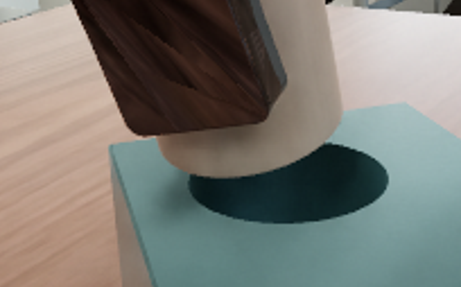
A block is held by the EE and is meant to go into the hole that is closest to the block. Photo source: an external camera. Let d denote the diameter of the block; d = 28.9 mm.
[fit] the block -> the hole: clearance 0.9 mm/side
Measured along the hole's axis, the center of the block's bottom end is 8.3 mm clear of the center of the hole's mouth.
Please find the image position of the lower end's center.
(250, 123)
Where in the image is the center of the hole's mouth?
(287, 177)
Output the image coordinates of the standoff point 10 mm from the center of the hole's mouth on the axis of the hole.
(285, 116)
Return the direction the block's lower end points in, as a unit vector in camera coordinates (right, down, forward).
[0.21, 0.87, 0.45]
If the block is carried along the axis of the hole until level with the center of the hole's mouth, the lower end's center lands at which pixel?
(252, 173)
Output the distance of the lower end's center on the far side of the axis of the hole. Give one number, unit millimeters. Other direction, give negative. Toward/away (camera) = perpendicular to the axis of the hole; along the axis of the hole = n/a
+2.0
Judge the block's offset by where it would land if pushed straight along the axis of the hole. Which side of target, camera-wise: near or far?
Far.
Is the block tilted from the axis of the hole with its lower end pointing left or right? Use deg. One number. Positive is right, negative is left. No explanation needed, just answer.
+9
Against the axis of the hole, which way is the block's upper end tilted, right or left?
left
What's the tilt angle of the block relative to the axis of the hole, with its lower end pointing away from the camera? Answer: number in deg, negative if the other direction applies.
+11
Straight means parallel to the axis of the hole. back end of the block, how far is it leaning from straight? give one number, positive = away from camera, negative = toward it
-11°
